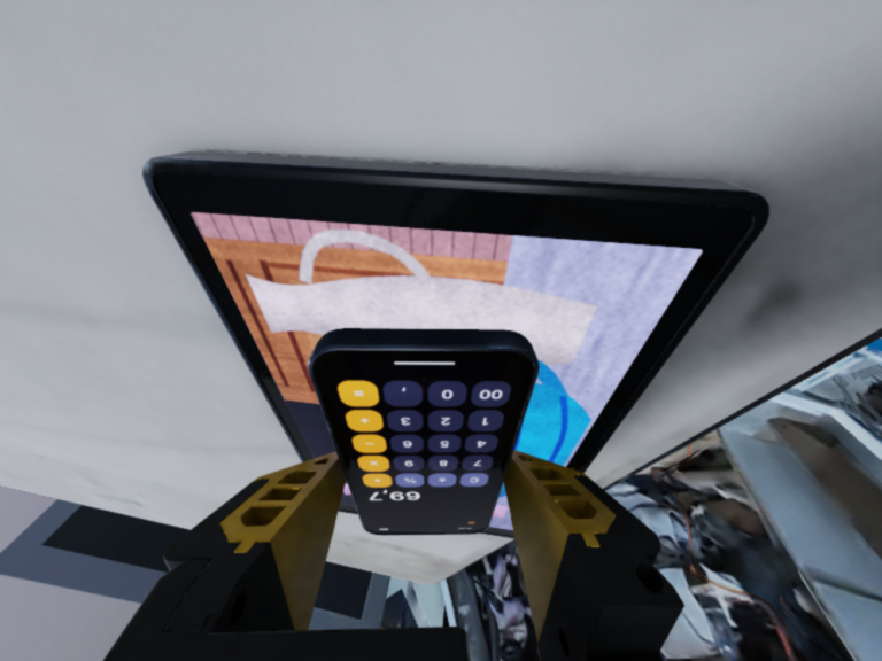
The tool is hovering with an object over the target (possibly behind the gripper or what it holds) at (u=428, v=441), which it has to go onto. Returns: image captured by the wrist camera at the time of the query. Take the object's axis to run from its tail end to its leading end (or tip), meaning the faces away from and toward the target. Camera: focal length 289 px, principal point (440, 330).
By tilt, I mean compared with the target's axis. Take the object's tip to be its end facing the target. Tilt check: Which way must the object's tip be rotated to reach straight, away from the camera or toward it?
The tip must be rotated 3° toward the camera.

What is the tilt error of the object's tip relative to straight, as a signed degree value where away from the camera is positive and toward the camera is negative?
+3°

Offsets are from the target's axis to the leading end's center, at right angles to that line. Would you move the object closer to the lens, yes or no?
No

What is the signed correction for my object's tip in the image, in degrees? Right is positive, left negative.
8°
